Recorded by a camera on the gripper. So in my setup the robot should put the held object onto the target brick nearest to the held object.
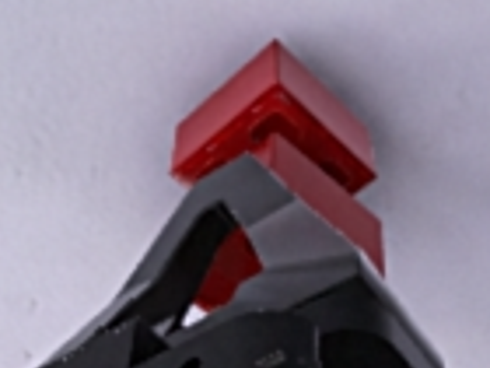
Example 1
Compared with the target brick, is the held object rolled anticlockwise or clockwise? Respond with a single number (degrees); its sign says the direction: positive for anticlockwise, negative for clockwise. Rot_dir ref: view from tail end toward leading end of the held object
3
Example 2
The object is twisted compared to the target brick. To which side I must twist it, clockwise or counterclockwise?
Clockwise
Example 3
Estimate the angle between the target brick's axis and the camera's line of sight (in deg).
34 degrees
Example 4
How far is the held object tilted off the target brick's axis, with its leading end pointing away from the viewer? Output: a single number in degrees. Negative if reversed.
-3
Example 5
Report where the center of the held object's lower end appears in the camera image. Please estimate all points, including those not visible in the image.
(277, 220)
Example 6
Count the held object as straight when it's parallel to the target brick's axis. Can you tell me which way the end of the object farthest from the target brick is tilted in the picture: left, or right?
Left
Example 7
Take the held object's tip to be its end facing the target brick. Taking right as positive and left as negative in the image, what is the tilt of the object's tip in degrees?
4°
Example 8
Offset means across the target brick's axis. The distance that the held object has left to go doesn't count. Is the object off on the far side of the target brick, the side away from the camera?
Yes
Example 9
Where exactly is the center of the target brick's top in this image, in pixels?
(273, 180)
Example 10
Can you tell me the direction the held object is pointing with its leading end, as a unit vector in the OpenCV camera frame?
[0.06, -0.66, 0.74]
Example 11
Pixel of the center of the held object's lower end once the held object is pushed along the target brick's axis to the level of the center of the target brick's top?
(276, 207)
